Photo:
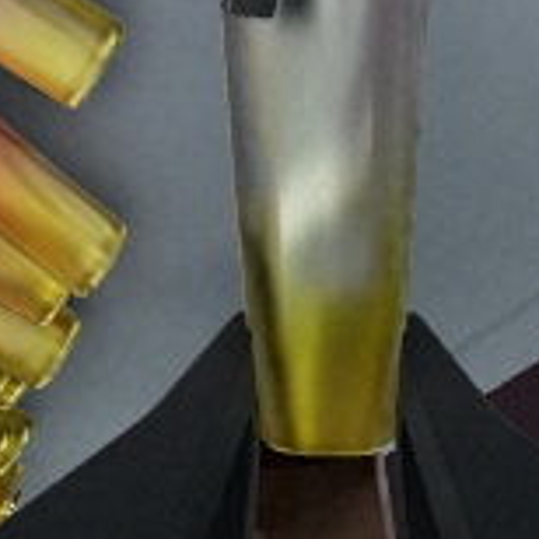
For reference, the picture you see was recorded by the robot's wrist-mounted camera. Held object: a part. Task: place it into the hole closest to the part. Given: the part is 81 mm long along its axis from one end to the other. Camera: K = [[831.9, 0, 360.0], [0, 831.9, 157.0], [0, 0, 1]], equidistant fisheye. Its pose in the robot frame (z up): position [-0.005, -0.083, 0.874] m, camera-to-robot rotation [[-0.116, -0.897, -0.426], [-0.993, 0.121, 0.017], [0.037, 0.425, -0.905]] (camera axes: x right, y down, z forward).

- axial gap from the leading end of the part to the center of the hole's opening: 3.9 mm
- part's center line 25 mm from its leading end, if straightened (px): (302, 302)
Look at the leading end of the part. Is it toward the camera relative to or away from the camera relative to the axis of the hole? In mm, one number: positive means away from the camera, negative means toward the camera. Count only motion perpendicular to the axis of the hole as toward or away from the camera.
-4.8
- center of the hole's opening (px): (273, 442)
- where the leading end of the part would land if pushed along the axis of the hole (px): (331, 451)
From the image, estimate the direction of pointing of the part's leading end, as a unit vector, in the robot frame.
[-0.98, 0.13, -0.15]
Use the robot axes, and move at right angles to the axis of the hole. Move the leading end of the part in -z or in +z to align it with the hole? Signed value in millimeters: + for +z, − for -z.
-3.2
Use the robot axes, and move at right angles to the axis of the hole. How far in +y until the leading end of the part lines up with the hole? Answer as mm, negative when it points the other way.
9.4
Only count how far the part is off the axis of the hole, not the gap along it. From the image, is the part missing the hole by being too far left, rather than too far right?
No
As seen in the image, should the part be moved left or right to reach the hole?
Left
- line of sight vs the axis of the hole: 47°
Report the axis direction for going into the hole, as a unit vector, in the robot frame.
[-1.00, 0.00, 0.00]
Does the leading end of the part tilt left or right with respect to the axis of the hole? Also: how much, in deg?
6° left
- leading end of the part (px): (328, 433)
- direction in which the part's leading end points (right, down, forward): [-0.02, 0.83, 0.56]
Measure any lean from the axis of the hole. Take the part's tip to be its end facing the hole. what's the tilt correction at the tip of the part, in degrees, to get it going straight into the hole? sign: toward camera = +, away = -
+10°
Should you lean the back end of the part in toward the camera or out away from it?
away
